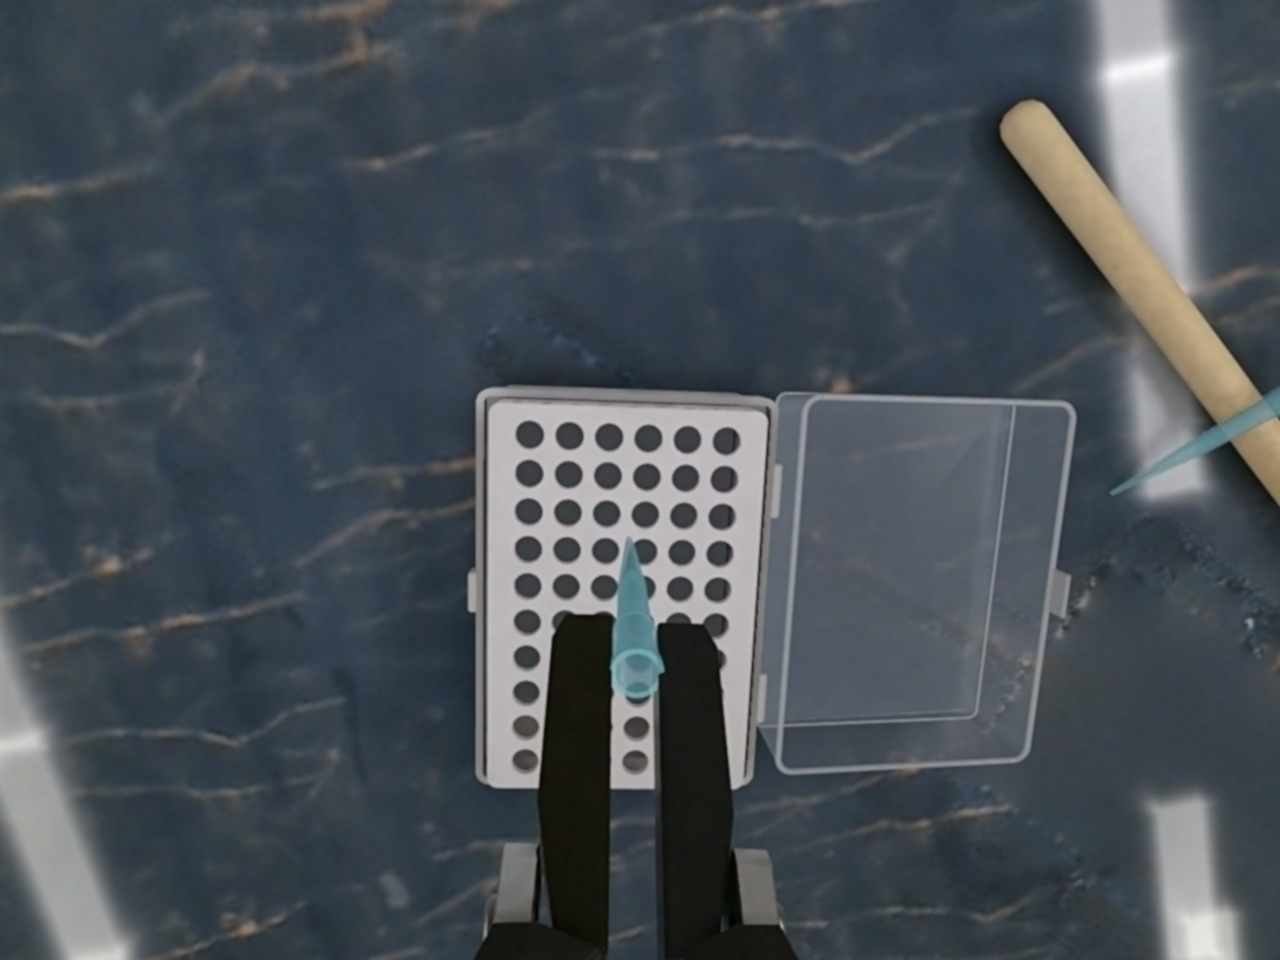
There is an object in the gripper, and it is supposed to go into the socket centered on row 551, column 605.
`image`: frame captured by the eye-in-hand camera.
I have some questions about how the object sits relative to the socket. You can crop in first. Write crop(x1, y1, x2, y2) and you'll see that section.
crop(580, 470, 720, 610)
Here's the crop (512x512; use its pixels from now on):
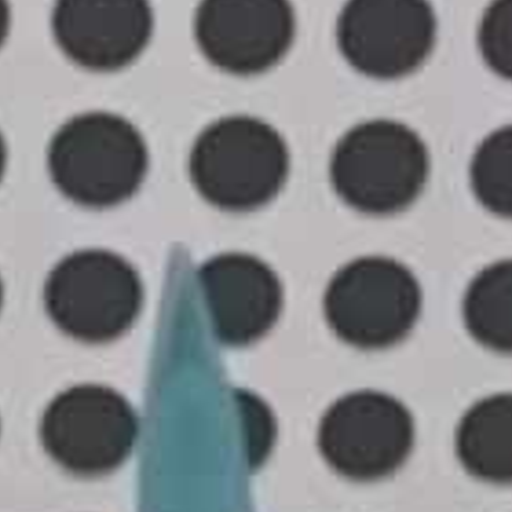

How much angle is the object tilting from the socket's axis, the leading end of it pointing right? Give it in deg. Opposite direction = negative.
1

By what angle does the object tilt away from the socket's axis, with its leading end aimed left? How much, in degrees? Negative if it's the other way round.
-1

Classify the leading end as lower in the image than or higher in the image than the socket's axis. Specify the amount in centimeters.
Higher, 0.7 cm

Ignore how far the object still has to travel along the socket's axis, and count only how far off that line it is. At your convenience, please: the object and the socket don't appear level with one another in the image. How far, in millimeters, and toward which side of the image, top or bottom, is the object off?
Toward the top, 7 mm

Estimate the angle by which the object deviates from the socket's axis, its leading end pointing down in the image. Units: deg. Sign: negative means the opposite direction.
-5

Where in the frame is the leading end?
(179, 252)

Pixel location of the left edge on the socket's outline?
(41, 299)

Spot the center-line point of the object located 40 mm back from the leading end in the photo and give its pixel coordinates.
(193, 483)

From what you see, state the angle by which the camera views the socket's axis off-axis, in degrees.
16°

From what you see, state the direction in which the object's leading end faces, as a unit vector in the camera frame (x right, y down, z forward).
[-0.03, -0.25, 0.97]

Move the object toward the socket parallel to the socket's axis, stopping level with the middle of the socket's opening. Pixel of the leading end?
(174, 213)
